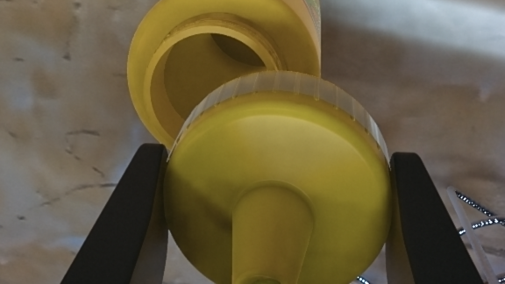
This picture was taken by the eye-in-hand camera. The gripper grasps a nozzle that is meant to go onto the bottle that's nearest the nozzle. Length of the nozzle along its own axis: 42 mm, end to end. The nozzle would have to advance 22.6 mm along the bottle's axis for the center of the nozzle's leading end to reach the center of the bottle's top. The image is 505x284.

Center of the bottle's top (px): [211, 94]
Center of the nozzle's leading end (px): [280, 168]
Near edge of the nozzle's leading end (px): [317, 75]
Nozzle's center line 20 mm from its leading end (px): [271, 228]
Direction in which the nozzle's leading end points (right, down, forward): [0.15, -0.36, 0.92]
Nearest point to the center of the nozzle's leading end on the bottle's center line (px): [192, 126]
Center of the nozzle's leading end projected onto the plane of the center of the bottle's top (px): [286, 130]

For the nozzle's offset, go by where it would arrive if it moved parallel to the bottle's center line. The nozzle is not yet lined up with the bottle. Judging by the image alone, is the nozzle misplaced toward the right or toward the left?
Toward the right

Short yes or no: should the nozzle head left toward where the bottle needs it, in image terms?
Yes

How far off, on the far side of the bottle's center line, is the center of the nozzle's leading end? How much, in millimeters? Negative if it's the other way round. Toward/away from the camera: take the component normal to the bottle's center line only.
2

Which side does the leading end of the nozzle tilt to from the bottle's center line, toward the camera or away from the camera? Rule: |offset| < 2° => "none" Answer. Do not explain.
Toward

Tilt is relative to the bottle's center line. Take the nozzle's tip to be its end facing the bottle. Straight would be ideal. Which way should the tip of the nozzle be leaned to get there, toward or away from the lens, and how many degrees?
Away from the lens, 6.1°
